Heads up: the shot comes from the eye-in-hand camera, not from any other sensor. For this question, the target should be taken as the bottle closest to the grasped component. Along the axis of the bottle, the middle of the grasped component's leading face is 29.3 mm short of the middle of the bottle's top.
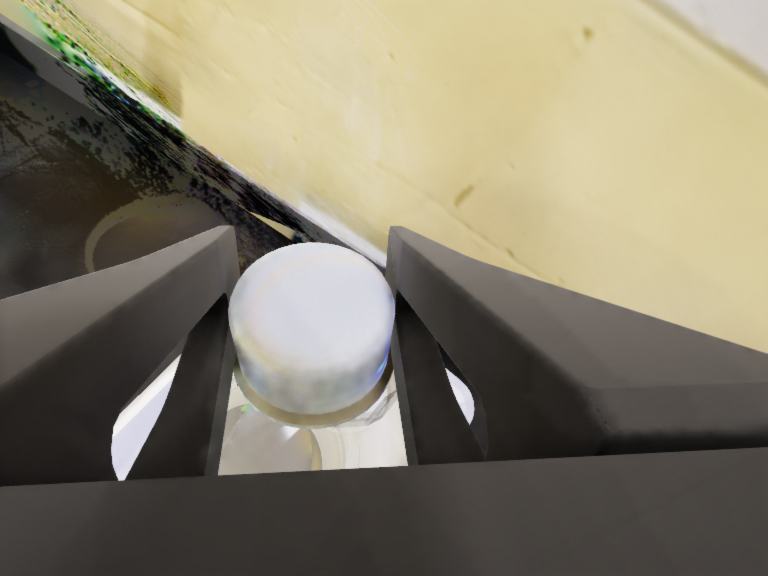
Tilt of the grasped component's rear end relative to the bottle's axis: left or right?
left
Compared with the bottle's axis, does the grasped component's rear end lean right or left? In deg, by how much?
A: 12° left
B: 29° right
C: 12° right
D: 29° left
A
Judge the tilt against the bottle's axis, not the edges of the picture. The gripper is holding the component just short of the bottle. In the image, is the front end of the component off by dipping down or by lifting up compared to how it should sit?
down
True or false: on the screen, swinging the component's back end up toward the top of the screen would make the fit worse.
True
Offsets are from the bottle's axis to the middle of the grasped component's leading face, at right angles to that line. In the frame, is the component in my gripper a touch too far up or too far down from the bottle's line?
down
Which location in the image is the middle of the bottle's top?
(360, 372)
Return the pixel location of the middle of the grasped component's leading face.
(314, 353)
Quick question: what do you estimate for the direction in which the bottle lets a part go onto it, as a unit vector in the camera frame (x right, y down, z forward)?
[-0.30, 0.39, 0.87]
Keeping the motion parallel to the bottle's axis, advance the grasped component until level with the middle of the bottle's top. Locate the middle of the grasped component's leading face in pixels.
(292, 385)
